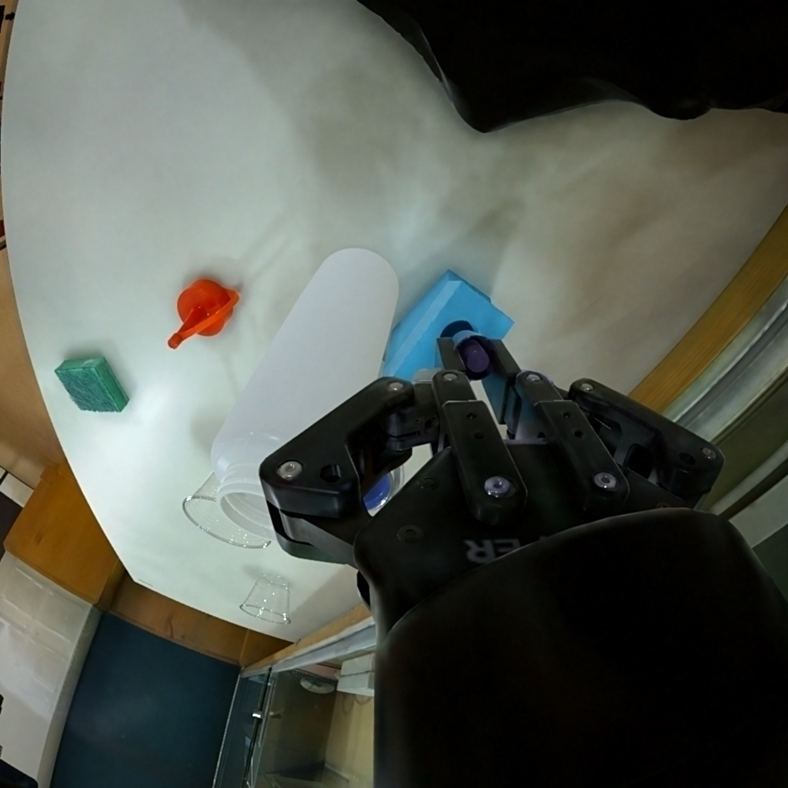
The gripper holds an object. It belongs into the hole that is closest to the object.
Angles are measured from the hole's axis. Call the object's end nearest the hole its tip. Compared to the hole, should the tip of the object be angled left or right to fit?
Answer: Left.
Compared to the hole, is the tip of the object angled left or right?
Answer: Right.
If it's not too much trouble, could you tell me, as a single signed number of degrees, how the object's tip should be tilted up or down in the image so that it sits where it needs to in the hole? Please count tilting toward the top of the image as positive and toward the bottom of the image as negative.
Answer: -2.2°
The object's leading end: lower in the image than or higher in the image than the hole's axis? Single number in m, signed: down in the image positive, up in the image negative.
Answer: 0.0001
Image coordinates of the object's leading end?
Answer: (465, 346)
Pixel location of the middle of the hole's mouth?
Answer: (461, 342)
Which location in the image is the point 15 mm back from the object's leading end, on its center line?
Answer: (472, 354)
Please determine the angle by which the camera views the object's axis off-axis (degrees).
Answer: 15.2
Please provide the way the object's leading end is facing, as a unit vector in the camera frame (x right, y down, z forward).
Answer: [0.01, -0.32, 0.95]
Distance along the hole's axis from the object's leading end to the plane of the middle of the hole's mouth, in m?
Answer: Hard to tell from nearly end-on: about 0.0000 to 0.0150 m. A side view would settle it.
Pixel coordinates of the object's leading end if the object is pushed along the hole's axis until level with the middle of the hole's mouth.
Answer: (460, 342)
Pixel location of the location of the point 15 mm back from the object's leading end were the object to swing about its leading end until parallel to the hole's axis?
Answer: (473, 352)
